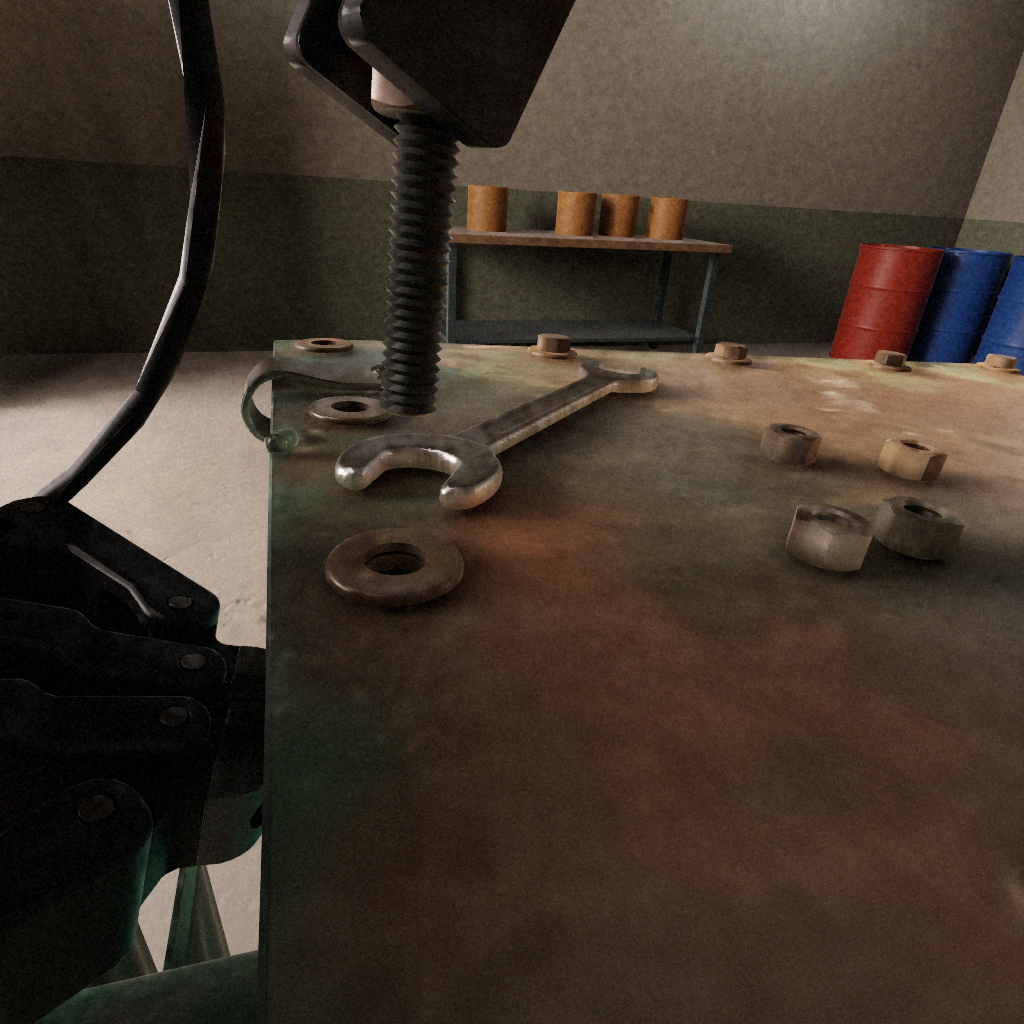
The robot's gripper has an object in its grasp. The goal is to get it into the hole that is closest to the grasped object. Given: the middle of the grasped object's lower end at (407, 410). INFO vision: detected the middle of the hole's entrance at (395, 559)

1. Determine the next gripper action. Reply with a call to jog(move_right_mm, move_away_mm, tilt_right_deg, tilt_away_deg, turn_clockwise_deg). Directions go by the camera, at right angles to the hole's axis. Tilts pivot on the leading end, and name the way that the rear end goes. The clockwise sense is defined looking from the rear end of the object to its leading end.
jog(-1.3, -1.0, -2, -1, 0)
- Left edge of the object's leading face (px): (378, 407)
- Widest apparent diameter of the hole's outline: 65 px
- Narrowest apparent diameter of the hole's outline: 32 px
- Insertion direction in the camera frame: [-0.10, 0.90, 0.43]
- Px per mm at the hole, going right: 5.8
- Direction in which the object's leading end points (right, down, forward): [-0.14, 0.90, 0.40]
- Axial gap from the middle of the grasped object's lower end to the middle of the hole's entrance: 27 mm
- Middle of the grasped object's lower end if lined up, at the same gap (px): (399, 411)
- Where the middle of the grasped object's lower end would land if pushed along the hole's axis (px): (403, 556)
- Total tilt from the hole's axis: 3 degrees
